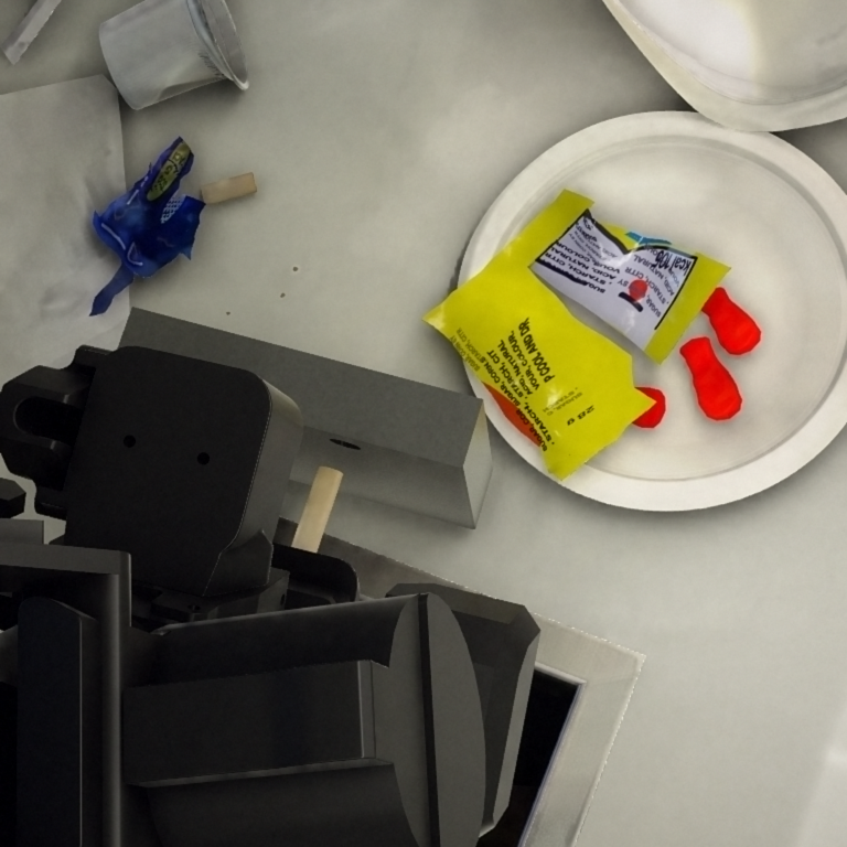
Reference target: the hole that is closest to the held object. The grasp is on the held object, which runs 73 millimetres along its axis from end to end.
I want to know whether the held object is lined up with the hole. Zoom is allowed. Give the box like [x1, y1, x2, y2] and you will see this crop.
[270, 430, 430, 590]
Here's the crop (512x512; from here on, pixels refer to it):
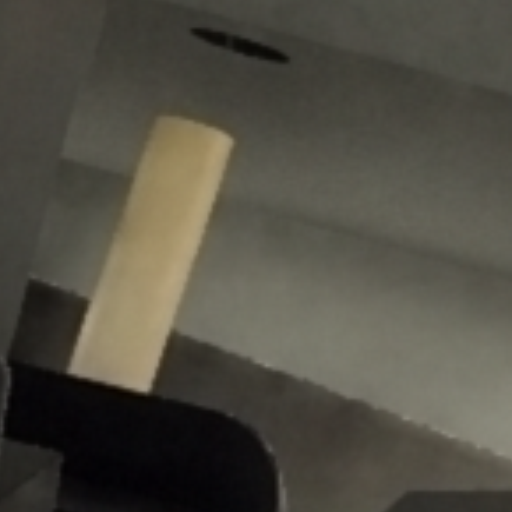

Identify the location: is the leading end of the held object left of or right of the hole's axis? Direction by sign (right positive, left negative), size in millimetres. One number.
-1.8

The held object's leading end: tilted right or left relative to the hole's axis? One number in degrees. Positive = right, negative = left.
1

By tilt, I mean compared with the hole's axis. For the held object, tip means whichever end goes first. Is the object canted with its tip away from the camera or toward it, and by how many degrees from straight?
Tip away from the camera, 7°

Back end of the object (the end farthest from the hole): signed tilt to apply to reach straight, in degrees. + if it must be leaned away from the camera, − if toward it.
7°
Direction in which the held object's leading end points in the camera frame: [0.29, -0.88, 0.37]
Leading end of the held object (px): (194, 130)
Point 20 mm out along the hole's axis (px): (181, 230)
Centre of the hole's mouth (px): (240, 45)
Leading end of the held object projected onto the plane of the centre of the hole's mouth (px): (220, 47)
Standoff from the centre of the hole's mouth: 9.0 mm

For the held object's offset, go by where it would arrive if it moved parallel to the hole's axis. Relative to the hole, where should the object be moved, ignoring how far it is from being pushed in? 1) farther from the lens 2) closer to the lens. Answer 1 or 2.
2

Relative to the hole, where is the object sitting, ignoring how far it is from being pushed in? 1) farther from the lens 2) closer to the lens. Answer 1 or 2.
1
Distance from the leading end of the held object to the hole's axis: 4.0 mm
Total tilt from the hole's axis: 7°
